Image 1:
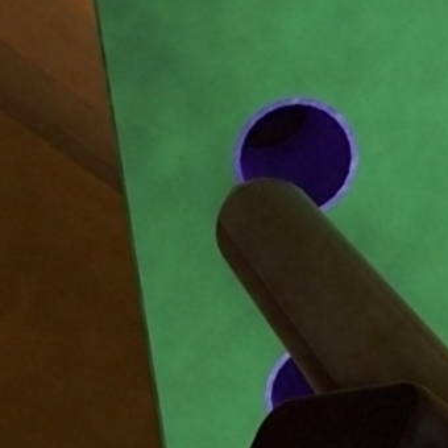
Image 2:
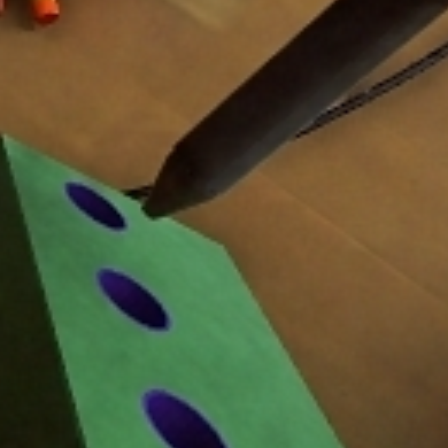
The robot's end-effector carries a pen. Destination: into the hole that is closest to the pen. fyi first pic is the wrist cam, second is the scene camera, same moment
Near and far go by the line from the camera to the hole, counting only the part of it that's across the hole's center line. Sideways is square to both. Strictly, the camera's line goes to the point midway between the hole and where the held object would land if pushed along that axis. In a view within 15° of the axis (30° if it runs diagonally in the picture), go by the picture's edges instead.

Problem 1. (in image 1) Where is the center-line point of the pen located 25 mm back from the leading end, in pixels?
(297, 266)
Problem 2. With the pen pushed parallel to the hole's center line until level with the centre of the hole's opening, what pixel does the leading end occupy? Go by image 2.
(93, 277)
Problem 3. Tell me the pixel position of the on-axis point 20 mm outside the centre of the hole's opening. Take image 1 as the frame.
(320, 200)
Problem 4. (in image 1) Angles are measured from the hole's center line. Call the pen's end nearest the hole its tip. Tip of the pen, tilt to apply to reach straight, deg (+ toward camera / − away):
-6°
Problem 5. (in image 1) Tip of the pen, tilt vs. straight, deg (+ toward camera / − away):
6°
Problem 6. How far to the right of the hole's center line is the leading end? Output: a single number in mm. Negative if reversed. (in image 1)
-9
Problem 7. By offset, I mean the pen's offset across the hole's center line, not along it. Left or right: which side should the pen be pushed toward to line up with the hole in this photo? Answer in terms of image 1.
right
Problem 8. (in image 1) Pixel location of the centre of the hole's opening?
(295, 159)
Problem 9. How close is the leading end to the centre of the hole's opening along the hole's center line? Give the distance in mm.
16 mm
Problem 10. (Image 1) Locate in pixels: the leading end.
(239, 194)
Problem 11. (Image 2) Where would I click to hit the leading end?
(146, 215)
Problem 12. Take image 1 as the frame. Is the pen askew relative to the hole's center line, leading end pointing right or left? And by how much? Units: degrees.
6° left
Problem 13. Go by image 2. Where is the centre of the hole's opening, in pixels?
(133, 299)
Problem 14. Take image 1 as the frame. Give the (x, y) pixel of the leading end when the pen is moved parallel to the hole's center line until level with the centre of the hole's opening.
(226, 162)
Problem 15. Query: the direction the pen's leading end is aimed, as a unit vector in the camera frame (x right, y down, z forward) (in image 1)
[-0.26, -0.31, 0.92]
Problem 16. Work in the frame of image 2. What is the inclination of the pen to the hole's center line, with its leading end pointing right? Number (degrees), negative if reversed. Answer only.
-8
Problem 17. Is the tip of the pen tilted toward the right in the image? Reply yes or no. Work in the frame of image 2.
no
